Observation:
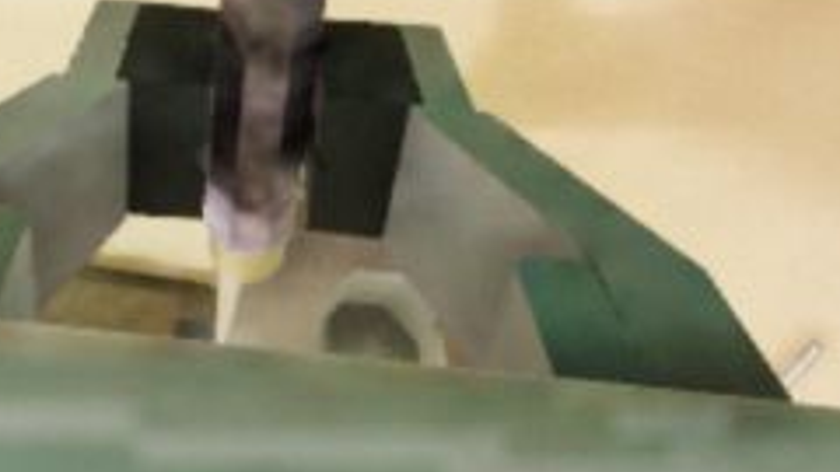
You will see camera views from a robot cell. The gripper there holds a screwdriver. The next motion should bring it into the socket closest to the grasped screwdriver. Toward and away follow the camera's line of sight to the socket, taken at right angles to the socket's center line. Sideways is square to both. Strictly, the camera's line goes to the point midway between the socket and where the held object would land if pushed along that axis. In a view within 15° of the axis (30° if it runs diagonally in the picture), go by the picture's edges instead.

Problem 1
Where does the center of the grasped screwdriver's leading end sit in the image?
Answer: (245, 251)
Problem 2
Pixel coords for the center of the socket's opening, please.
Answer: (382, 336)
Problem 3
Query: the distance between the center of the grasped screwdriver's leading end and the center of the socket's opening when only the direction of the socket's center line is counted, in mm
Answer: 2
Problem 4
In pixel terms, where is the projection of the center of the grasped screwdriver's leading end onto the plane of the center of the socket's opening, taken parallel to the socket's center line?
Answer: (244, 256)
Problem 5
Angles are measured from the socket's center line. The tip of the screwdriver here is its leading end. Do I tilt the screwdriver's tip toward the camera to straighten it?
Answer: No.
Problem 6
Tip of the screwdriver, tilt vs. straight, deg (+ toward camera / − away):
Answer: 19°
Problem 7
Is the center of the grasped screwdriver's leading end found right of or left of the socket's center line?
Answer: left
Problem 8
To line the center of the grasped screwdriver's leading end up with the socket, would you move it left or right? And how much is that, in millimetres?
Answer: 19 mm right
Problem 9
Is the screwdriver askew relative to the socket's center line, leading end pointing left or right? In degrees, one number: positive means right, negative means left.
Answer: 5
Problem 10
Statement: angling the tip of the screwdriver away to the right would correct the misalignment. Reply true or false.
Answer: false
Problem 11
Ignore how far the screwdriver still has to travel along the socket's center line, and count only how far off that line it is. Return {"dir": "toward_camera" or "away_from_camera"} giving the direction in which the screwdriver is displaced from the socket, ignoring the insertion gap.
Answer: {"dir": "away_from_camera"}
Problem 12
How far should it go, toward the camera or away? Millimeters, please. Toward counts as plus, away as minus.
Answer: +2 mm
